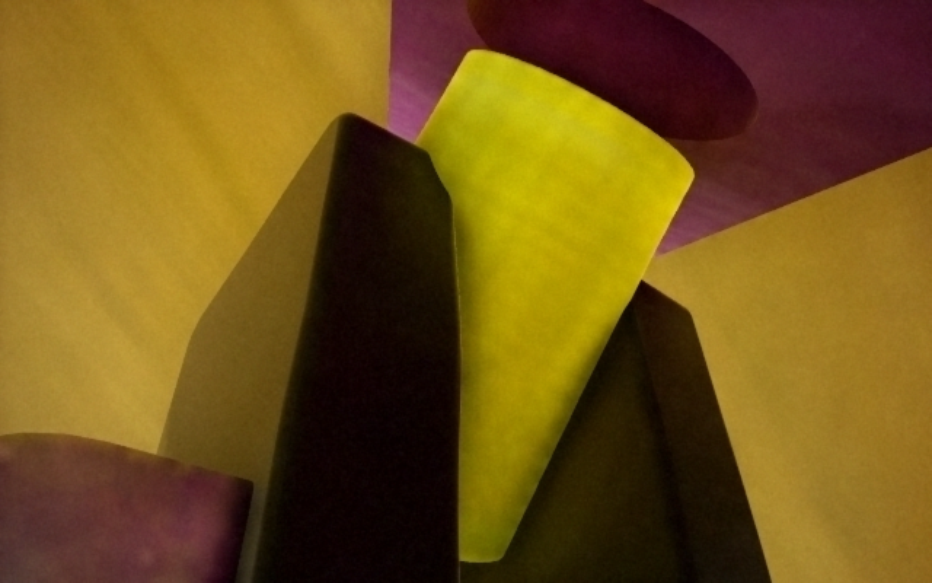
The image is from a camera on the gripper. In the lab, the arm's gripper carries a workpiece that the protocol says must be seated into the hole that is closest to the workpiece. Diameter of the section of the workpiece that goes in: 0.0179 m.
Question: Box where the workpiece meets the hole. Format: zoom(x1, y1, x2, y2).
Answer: zoom(360, 0, 910, 550)
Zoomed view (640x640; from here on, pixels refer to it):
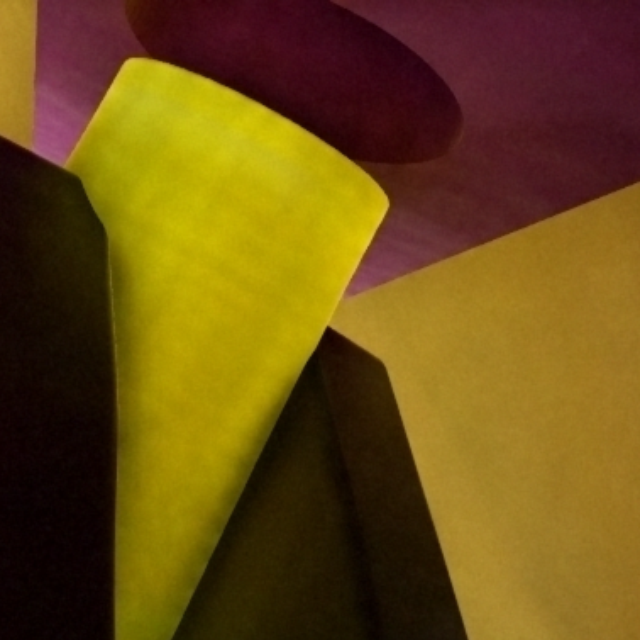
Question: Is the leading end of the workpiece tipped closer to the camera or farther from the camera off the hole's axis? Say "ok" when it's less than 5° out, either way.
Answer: Closer
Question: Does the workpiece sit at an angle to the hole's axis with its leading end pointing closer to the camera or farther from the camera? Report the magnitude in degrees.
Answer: 9° closer
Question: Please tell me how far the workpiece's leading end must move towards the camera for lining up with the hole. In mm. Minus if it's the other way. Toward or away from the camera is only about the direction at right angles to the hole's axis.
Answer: 0.2
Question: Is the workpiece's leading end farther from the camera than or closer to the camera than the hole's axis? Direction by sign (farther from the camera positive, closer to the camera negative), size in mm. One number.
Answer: 0.2
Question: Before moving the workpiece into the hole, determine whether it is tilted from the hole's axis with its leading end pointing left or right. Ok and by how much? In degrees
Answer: 5° right
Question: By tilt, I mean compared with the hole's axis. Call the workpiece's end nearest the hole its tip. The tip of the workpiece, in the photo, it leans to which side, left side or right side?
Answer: right
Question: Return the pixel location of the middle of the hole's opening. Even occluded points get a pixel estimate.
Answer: (288, 75)
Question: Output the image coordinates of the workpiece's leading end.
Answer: (255, 135)
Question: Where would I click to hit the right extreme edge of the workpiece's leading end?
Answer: (388, 207)
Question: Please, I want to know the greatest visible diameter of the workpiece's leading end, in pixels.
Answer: 301
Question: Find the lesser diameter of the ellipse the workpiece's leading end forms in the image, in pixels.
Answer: 55
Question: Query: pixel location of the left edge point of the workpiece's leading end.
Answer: (125, 63)
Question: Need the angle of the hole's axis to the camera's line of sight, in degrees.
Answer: 68
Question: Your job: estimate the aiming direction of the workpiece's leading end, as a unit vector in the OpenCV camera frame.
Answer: [0.48, -0.87, -0.05]
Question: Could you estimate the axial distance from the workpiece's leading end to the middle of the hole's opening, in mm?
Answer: 3.7
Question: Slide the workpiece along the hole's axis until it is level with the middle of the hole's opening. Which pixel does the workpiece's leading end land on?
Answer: (283, 74)
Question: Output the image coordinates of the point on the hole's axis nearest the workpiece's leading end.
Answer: (261, 135)
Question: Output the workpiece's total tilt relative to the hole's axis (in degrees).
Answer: 10
